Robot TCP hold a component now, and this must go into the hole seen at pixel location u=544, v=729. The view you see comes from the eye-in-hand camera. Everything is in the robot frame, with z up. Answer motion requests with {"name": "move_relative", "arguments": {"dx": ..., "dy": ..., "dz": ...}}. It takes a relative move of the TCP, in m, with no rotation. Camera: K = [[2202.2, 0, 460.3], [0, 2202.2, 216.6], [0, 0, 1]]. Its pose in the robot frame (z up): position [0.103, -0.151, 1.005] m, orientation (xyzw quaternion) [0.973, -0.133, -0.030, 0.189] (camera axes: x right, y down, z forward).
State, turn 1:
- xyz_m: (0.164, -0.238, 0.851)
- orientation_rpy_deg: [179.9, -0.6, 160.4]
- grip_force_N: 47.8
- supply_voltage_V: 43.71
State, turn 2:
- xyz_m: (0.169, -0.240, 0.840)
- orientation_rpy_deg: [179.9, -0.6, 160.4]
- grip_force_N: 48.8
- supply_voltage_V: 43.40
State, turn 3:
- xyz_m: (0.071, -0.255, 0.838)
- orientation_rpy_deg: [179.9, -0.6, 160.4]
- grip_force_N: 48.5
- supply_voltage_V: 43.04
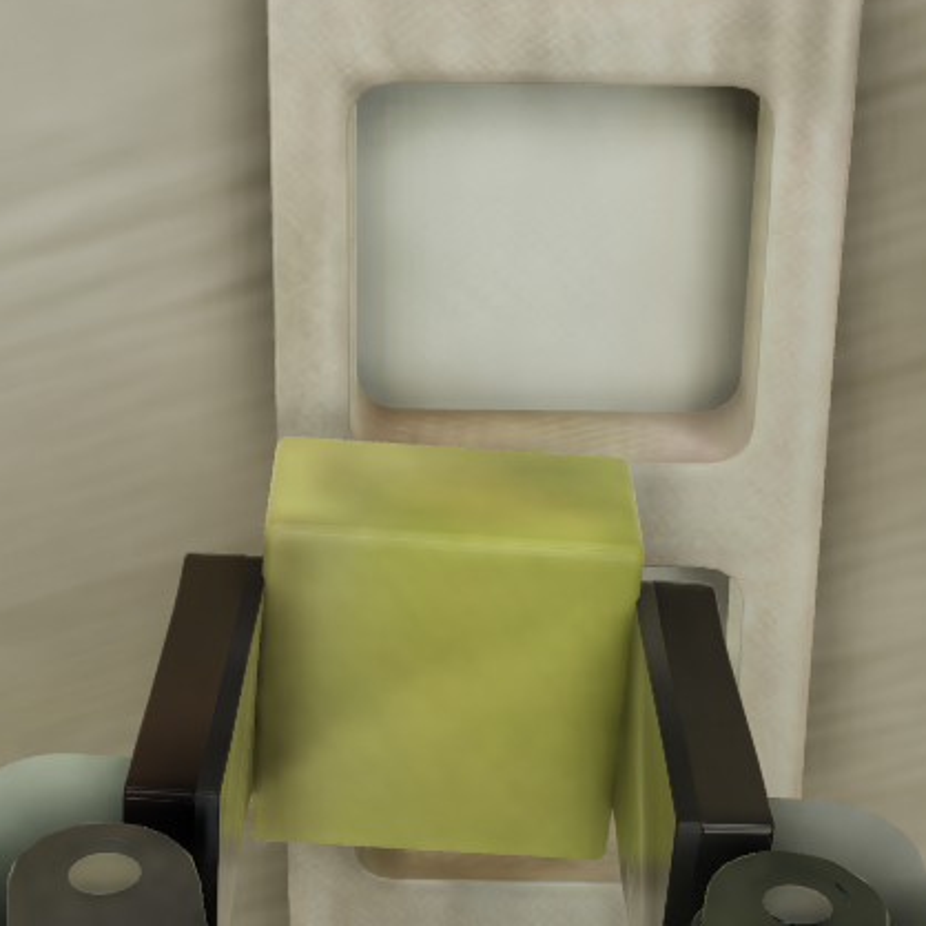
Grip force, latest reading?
48.5 N
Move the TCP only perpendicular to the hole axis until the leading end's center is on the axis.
{"name": "move_relative", "arguments": {"dx": 0.003, "dy": -0.028, "dz": 0.000}}
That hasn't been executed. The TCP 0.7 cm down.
{"name": "move_relative", "arguments": {"dx": 0.000, "dy": 0.000, "dz": -0.007}}
